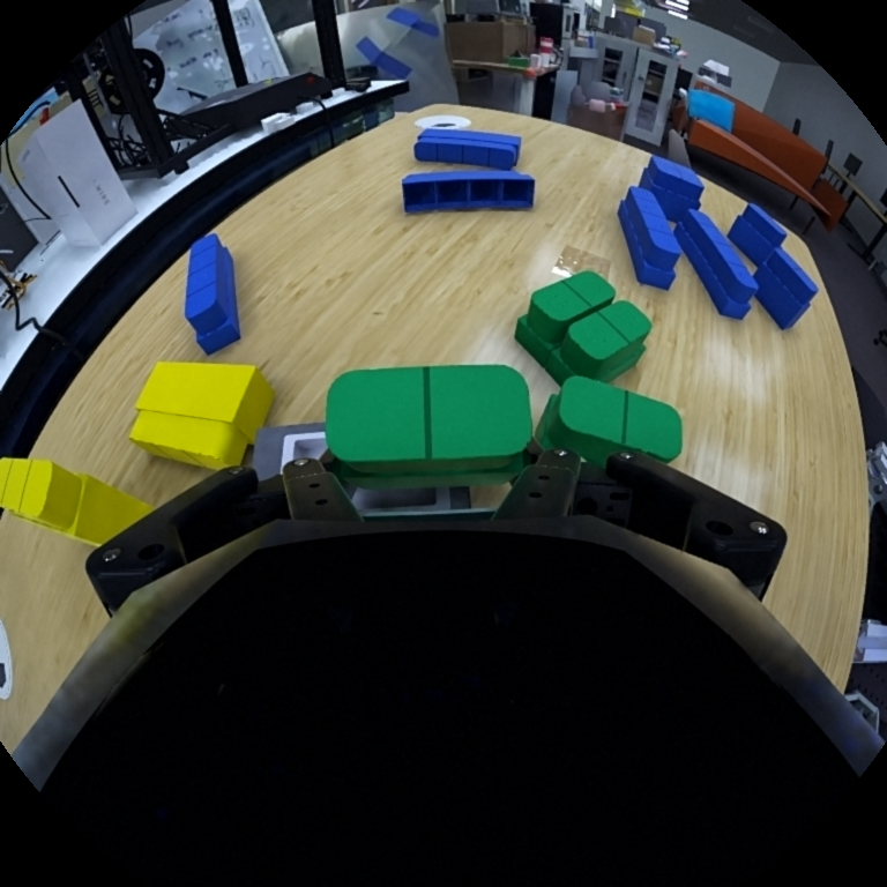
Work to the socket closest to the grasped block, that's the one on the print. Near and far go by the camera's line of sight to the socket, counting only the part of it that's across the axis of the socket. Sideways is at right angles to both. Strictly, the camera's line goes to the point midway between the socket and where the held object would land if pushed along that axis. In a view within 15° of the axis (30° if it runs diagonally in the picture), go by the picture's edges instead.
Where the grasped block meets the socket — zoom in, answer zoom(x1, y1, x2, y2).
zoom(230, 220, 770, 760)
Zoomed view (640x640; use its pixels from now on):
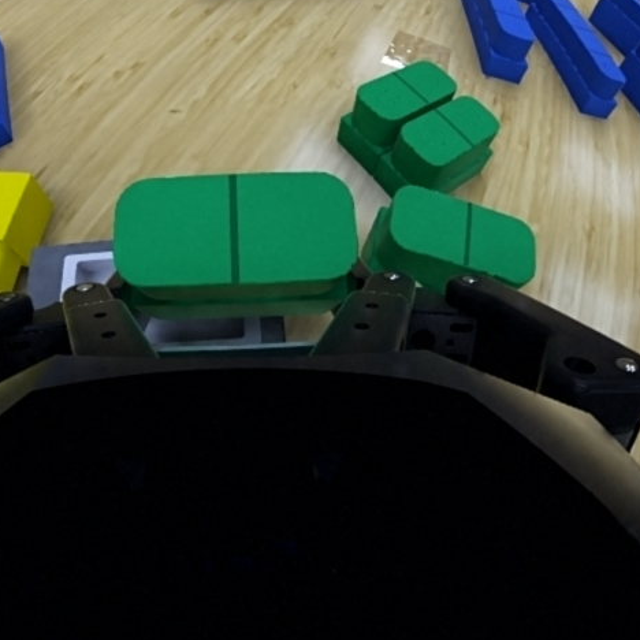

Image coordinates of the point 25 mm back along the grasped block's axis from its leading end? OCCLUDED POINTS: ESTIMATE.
(238, 259)

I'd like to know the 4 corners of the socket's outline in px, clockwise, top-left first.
(76, 261), (239, 248), (245, 337), (69, 346)

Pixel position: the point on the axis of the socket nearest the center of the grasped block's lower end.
(149, 291)

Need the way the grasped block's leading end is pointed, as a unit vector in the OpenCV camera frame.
[0.00, 0.22, 0.98]

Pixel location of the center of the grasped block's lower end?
(240, 275)

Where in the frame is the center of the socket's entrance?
(153, 297)

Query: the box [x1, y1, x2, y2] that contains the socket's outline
[69, 248, 245, 346]

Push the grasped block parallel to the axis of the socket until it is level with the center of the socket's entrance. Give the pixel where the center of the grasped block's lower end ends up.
(240, 281)

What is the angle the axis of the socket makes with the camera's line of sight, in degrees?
25

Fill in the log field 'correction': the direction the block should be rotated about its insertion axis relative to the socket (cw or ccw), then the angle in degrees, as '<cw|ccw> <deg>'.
ccw 2

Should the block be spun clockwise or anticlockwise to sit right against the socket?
anticlockwise

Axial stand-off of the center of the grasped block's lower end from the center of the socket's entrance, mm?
6.4 mm

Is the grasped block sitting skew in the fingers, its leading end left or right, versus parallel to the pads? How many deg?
1 deg right

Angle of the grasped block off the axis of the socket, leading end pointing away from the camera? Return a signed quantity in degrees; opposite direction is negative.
11
